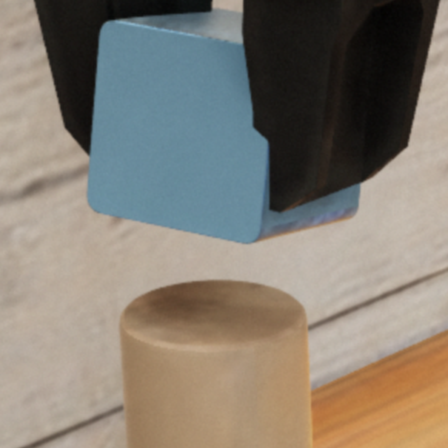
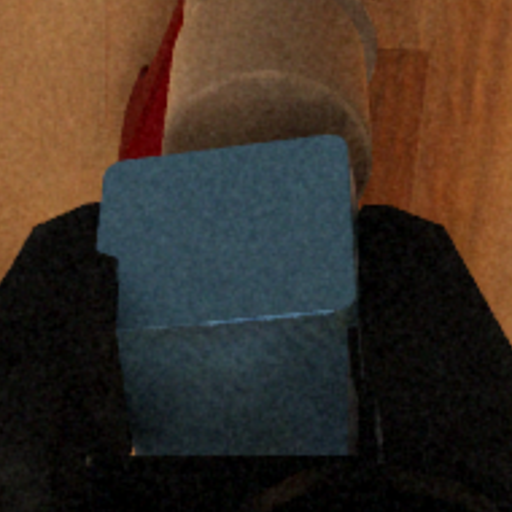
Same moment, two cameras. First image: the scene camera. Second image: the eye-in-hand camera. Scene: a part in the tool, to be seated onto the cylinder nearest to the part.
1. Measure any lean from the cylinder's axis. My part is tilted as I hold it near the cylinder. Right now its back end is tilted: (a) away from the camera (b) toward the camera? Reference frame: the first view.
a
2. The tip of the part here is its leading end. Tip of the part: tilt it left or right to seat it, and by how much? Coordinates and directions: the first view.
Right by 7°
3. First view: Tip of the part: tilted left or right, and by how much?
Left by 7°
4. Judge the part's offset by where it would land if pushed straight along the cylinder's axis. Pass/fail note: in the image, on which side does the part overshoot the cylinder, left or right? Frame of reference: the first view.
Right
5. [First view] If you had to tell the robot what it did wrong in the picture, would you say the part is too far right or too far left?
I'd say it's too far right.
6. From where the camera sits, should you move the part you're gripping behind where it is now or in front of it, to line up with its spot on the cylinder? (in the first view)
Behind
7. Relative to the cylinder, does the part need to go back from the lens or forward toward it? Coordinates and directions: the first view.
Back from the lens, 1.9 mm.
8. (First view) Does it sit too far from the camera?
No.
